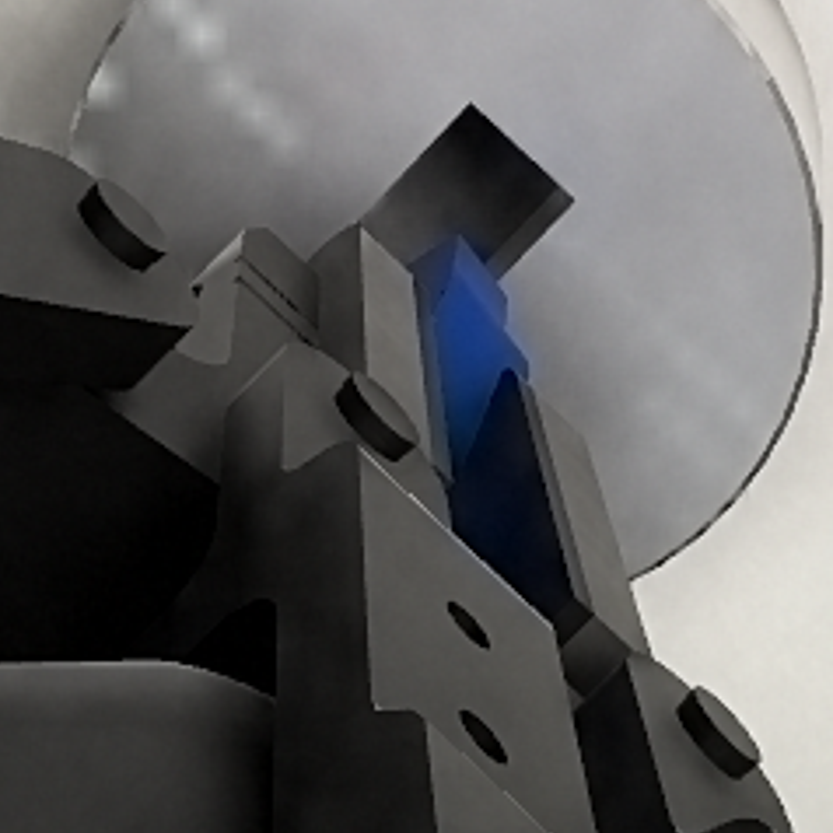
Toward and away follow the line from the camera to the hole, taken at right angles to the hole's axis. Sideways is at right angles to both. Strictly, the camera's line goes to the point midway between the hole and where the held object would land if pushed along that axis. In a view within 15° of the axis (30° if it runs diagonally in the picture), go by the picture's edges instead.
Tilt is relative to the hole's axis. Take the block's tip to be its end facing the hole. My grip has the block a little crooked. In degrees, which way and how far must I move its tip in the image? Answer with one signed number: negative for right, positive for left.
-7°
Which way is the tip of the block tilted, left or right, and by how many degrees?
Left, 7 degrees
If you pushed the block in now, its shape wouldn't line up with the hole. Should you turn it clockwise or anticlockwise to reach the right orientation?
Turn it anticlockwise.
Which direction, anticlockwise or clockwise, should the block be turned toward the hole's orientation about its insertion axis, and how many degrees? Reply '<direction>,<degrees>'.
anticlockwise,13
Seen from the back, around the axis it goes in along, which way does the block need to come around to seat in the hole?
Counterclockwise
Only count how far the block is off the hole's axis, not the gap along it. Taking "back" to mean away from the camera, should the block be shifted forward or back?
forward
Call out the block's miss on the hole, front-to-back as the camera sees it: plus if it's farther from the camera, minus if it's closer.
+5.0 mm
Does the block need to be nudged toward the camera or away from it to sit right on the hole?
Toward it
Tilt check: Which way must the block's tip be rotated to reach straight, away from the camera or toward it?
The tip must be rotated 4° away from the camera.
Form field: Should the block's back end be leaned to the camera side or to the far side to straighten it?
The back end should be leaned 4° to the camera side.
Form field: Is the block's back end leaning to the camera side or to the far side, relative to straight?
The back end leans 4° to the far side.
